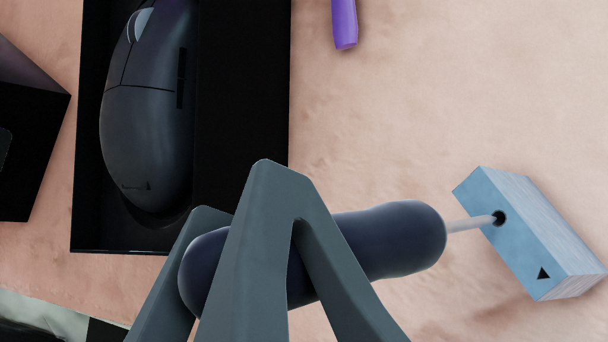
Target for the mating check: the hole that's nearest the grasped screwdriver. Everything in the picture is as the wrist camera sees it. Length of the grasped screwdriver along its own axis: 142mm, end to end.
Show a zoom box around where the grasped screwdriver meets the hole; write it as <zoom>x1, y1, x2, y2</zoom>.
<zoom>420, 170, 520, 270</zoom>
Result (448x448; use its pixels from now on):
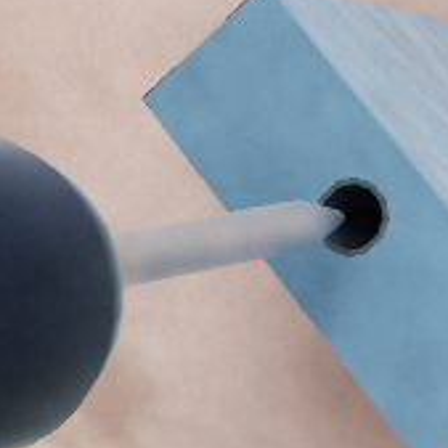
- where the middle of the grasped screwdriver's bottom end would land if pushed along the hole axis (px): (355, 219)
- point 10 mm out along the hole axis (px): (296, 211)
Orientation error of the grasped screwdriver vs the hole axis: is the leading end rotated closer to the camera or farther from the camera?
farther
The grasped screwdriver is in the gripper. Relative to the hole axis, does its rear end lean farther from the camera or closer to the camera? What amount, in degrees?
2.2 degrees closer
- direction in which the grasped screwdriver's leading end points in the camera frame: [0.63, -0.03, 0.78]
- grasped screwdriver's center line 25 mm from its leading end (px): (199, 247)
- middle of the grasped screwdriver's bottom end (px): (337, 217)
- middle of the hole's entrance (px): (351, 217)
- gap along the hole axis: 3.3 mm
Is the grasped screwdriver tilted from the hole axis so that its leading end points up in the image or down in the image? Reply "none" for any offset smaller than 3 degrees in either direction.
up
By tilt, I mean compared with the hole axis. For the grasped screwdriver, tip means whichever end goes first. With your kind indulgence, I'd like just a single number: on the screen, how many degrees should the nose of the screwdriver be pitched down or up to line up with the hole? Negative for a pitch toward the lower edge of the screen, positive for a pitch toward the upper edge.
-7.3°
